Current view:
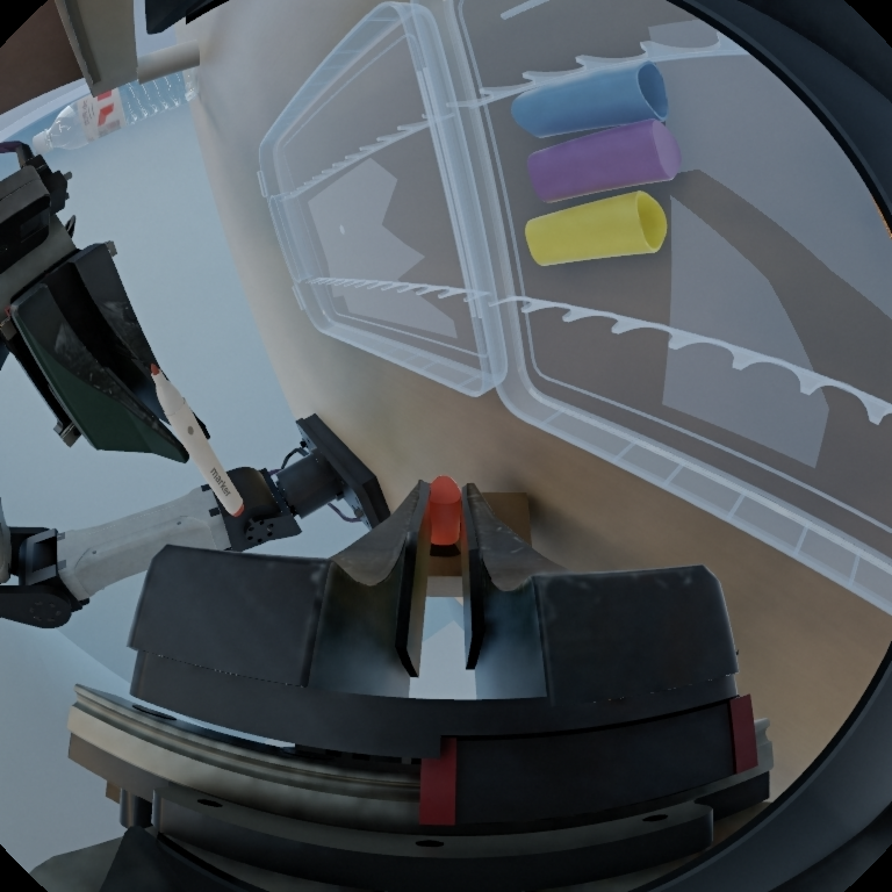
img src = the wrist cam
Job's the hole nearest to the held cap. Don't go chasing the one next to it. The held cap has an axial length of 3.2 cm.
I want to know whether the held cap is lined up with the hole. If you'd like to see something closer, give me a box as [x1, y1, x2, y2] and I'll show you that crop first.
[390, 460, 520, 590]
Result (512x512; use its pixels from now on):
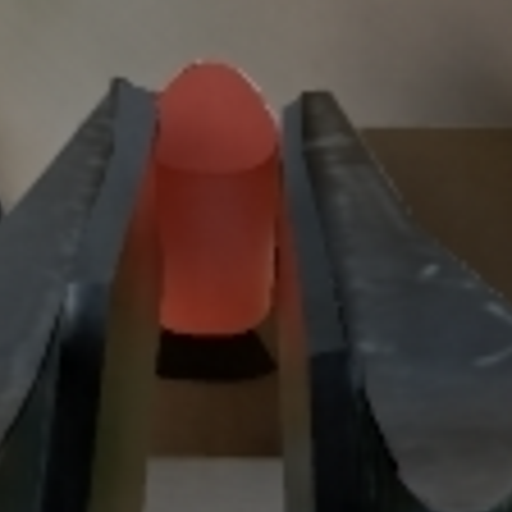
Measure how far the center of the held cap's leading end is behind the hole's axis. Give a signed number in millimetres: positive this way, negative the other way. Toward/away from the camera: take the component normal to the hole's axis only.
2
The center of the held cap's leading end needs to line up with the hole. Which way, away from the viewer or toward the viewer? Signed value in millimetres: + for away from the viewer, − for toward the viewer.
-2
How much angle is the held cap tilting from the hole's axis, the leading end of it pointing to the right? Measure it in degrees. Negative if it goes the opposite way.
0
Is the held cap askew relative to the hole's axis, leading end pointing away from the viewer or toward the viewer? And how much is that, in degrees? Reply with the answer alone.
0°
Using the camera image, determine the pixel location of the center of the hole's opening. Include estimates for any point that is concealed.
[208, 311]
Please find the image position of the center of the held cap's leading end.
[208, 286]
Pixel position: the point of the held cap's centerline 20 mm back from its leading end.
[209, 191]
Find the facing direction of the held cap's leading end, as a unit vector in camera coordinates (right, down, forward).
[-0.01, 0.62, 0.79]
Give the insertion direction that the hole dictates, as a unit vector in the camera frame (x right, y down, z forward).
[0.00, 0.62, 0.78]
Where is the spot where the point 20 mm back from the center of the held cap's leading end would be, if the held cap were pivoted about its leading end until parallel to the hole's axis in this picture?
[207, 189]
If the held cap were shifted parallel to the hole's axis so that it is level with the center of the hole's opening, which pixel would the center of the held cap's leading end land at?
[208, 293]
